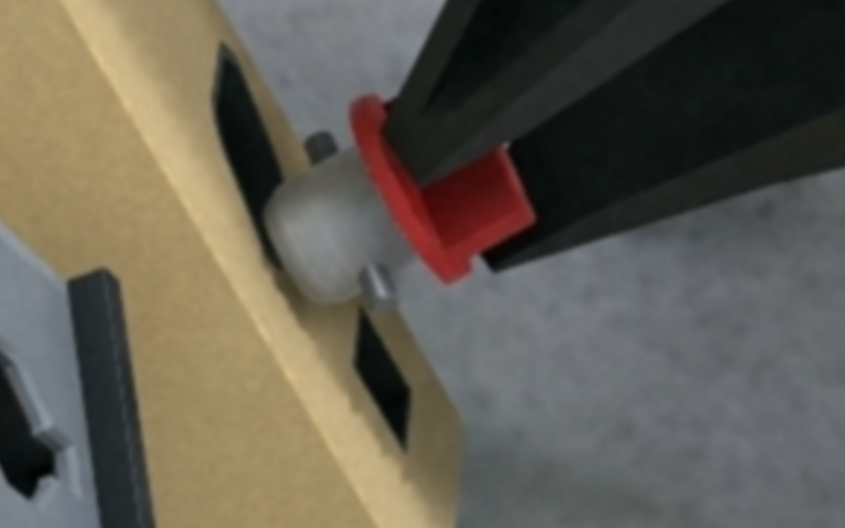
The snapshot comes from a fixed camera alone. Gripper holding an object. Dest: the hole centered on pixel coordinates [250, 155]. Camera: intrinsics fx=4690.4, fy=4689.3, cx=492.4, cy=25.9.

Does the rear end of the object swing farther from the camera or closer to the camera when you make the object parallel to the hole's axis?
Closer

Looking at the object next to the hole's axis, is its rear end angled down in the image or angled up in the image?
Up

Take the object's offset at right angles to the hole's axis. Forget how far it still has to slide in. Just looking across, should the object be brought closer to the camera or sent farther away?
farther away

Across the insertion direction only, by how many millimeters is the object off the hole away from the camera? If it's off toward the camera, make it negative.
-7 mm

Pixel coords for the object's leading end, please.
[290, 255]

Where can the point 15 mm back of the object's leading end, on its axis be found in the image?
[392, 198]

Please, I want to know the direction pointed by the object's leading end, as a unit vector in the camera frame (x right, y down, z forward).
[-0.86, 0.48, 0.14]

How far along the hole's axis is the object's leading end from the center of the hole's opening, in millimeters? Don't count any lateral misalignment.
2 mm

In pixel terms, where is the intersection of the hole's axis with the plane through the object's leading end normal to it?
[263, 149]

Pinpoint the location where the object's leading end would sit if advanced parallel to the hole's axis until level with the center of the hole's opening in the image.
[276, 260]

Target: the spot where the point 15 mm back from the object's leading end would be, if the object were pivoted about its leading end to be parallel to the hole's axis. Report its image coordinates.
[395, 212]

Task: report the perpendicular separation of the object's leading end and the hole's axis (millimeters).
15 mm

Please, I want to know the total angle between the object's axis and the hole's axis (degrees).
9 deg
